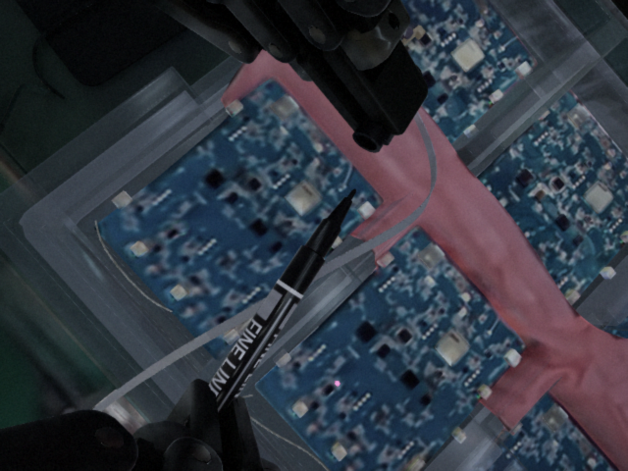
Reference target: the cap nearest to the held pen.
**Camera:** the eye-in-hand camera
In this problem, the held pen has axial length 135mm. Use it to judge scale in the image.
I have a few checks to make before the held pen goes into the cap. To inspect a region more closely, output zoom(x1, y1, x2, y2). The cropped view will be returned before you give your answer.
zoom(290, 110, 450, 270)
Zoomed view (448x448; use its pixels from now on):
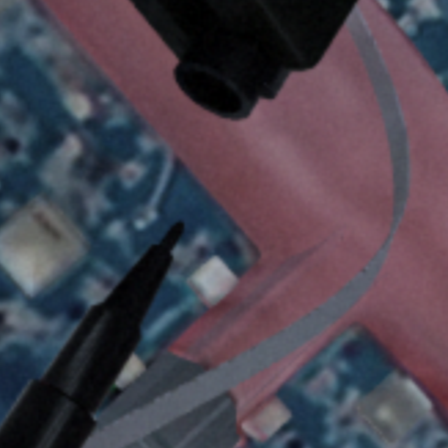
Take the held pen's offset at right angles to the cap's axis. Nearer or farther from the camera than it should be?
farther
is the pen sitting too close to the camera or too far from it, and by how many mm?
too far from the camera, 1.9 mm
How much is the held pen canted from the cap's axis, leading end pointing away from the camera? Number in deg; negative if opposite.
-1
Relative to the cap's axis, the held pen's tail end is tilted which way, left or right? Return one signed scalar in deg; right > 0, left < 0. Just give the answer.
-1
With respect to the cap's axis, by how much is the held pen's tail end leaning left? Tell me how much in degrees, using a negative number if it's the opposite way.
+1
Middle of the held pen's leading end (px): (182, 222)
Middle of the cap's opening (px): (212, 91)
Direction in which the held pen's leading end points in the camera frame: [0.55, -0.82, 0.14]
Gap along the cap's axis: 15.6 mm
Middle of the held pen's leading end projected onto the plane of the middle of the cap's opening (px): (246, 121)
